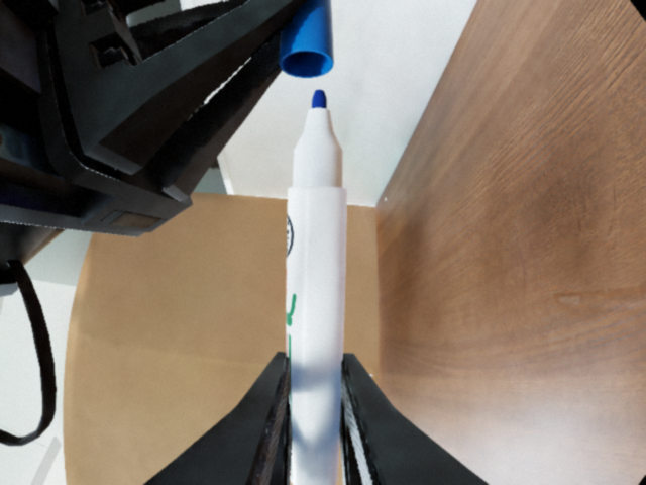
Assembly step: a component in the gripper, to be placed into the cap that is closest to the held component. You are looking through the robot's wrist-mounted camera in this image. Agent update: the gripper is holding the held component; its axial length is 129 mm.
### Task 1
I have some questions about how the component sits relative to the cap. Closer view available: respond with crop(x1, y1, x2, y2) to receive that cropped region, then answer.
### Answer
crop(220, 0, 400, 180)
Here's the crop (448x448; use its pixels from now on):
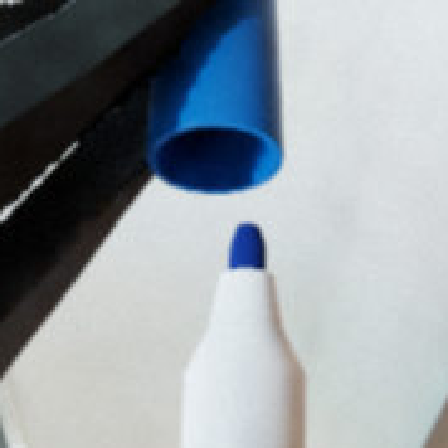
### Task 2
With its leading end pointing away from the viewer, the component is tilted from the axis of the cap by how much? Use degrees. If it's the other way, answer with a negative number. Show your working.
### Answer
If it were straight, the component would be seen about 61° from end-on
It's seen about 68° from end-on
Its rear end leans 68 - 61 = 7° away from the viewer, so its leading end points toward the viewer
Final answer: -7
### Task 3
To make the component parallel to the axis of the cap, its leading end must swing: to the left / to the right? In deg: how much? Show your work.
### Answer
Leading end at (248, 222)
20 mm back along its center line: (244, 398)
If it were straight, that would be at (249, 393)
The difference has a component of 4.6 px to the left
At about 9.7 px/mm, that's 4.6 / 9.7 = 0.5 mm
Its rear end leans asin(0.5 / 20) = 1° that way, so its leading end points to the right
Final answer: 1 degree left
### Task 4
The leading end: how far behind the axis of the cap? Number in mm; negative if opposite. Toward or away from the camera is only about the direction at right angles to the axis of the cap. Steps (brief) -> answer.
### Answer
Leading end at (248, 222), cap at (215, 160)
Gap along the axis ≈ 8.1 mm
Pushed straight in, it lands at (247, 161)
Its miss has a component of 1.2 px away from the viewer
Scale that way ≈ 4.7 px/mm
Offset = 1.2 / 4.7 = 0.3 mm
Final answer: +0.3
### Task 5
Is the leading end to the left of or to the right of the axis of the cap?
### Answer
Right
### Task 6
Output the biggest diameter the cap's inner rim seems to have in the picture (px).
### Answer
120
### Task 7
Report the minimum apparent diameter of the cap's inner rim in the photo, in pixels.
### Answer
63
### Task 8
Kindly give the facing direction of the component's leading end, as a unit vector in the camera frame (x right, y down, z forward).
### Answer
[0.02, -1.00, -0.08]
